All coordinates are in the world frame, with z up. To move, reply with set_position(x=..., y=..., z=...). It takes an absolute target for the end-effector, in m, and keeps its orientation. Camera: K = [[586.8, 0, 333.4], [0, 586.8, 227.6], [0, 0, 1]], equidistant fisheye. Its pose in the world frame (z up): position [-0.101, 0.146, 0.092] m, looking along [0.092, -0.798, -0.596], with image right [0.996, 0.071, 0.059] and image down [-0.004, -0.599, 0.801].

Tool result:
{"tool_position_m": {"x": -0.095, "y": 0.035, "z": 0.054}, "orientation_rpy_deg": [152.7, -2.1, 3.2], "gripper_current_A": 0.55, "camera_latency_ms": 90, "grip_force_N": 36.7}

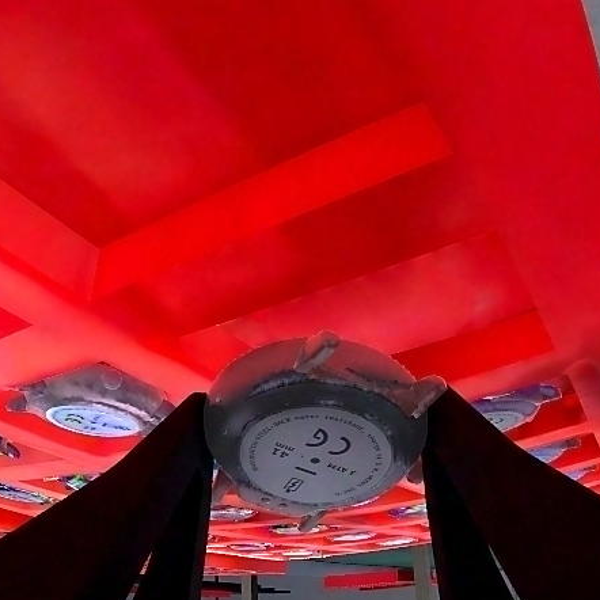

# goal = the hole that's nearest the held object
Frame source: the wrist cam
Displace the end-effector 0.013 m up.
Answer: set_position(x=-0.095, y=0.035, z=0.067)
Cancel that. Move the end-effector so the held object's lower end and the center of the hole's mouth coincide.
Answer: set_position(x=-0.082, y=0.035, z=0.040)
